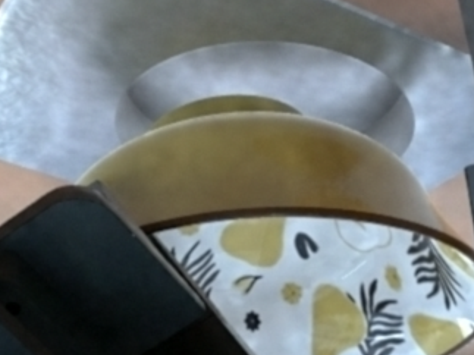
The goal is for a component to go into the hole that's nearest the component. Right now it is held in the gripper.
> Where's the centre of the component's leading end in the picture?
(227, 144)
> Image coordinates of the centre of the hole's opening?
(261, 132)
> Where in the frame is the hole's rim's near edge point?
(264, 40)
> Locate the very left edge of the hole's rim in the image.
(115, 129)
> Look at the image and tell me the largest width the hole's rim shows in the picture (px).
300
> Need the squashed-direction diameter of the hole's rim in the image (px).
161
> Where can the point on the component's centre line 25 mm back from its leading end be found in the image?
(236, 220)
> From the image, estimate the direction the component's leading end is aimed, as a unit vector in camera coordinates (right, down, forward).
[-0.04, -0.77, 0.64]
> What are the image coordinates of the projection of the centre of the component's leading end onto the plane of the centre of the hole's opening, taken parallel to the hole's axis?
(227, 131)
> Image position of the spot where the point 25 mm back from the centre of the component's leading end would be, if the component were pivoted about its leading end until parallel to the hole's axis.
(225, 222)
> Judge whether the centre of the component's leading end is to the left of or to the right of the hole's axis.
Left
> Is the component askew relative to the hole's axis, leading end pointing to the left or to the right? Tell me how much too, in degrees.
7° left
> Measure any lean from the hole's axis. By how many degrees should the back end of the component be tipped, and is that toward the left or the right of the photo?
7°, toward the left.
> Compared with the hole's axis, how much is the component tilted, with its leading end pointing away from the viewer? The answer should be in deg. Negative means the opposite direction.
2
